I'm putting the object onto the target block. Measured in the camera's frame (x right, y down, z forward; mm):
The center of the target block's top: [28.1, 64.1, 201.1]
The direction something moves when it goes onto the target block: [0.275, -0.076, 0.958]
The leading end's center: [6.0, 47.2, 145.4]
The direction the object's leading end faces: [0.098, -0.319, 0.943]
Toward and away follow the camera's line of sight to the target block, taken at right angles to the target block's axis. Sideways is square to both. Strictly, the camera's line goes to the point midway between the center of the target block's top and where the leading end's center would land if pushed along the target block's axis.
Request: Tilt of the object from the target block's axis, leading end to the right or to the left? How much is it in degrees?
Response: 15° left
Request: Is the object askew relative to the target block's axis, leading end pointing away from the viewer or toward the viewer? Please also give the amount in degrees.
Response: 9° toward
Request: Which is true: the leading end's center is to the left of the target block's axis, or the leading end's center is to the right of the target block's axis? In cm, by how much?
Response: 1.42 cm left
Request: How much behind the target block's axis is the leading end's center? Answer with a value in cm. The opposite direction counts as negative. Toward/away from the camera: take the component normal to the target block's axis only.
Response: -1.70
